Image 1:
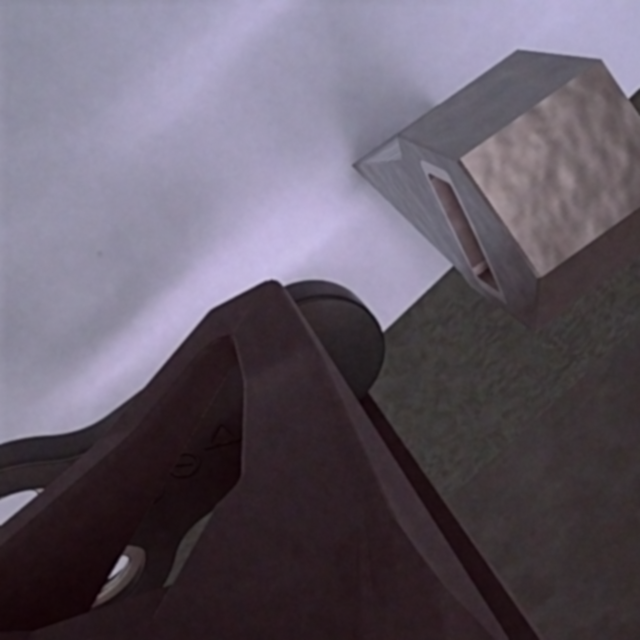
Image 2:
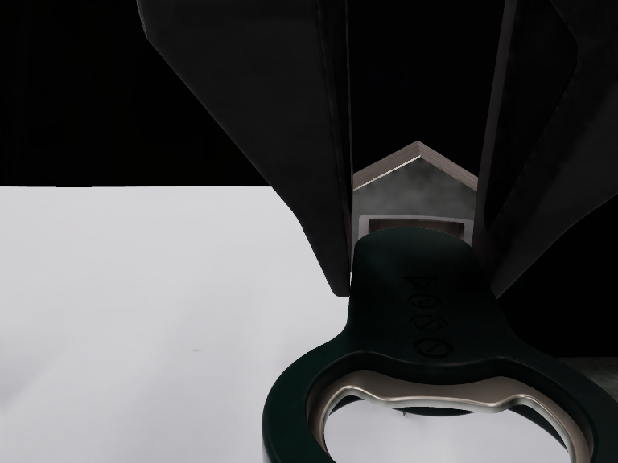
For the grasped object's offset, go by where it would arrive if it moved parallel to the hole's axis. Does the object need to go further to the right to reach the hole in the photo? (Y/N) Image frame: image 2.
Y
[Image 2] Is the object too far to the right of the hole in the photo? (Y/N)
N
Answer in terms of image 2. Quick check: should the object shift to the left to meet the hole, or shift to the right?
It should shift to the right.
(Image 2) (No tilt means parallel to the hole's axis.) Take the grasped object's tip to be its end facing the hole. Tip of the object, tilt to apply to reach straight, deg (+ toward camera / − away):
-2°
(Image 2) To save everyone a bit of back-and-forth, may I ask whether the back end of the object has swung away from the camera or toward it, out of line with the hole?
Away
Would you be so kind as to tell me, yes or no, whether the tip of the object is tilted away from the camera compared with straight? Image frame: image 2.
No
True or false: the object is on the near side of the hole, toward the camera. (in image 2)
True
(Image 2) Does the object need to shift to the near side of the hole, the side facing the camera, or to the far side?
far
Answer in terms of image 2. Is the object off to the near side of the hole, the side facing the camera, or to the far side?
near
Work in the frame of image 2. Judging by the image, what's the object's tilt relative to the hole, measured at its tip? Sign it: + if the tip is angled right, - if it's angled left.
-2°
